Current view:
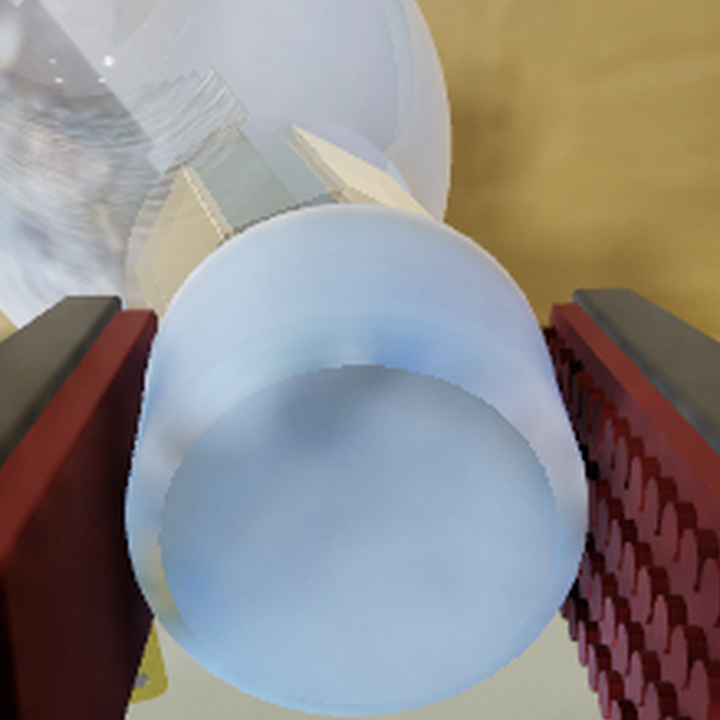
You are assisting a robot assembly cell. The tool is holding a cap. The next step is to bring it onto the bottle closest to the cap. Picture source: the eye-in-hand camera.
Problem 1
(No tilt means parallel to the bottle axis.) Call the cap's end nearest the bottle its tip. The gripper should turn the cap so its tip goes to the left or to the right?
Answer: So the tip goes to the left.
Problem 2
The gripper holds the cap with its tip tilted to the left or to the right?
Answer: The tip is tilted to the right.
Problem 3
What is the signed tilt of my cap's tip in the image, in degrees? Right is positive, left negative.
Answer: 13°
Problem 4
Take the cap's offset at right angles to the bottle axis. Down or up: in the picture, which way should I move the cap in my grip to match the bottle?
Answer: up
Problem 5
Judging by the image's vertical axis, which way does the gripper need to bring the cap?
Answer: Up
